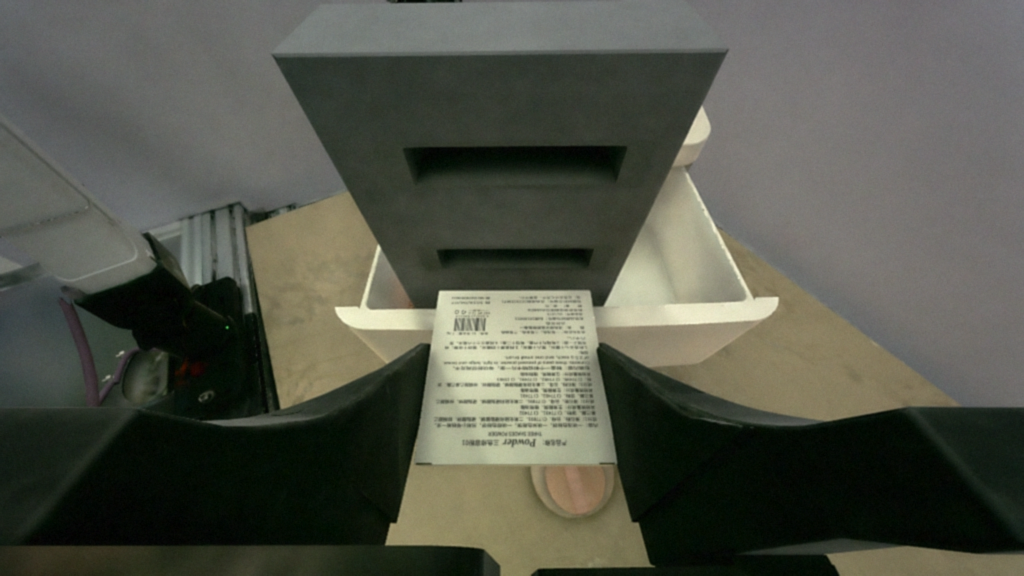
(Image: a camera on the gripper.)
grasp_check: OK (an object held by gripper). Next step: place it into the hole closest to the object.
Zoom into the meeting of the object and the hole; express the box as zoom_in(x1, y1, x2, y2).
zoom_in(300, 170, 640, 510)
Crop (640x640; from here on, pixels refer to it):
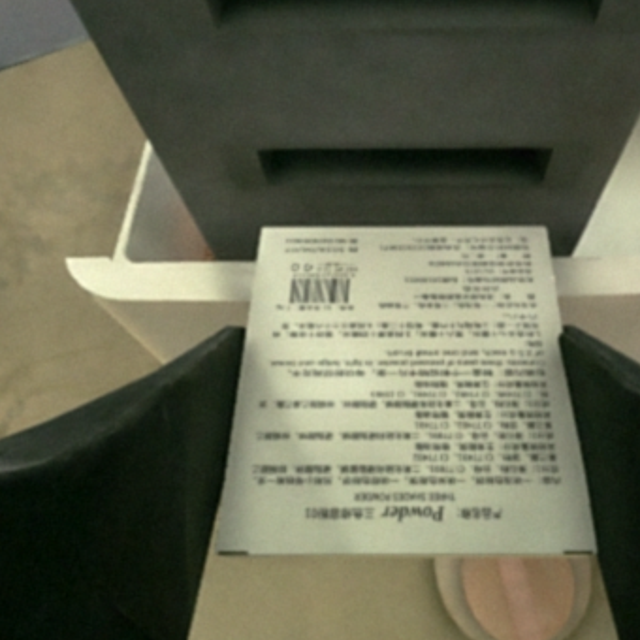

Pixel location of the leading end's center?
(403,239)

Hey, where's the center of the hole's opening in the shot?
(404,167)

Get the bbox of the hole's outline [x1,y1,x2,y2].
[255, 147, 554, 185]

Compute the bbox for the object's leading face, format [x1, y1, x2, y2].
[261, 225, 546, 253]

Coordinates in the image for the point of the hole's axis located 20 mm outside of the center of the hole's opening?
(405,229)

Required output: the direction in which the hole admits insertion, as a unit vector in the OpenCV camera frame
[0.00, -0.84, 0.55]

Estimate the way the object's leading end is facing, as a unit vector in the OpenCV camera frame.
[0.00, -0.85, 0.53]

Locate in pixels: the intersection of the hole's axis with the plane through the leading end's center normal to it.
(405,210)

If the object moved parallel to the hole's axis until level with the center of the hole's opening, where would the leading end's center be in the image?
(403,198)

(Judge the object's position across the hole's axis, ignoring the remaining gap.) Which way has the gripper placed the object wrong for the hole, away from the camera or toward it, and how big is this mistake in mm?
Away from the camera, 15 mm.

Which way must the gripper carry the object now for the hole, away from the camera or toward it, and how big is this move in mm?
Toward the camera, 15 mm.

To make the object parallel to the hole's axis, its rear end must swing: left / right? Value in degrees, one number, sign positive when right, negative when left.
0

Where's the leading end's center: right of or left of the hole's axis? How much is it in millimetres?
0 mm

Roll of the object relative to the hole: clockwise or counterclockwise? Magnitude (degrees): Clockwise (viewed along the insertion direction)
0 degrees

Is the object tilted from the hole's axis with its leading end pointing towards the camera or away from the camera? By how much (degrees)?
1 degree towards
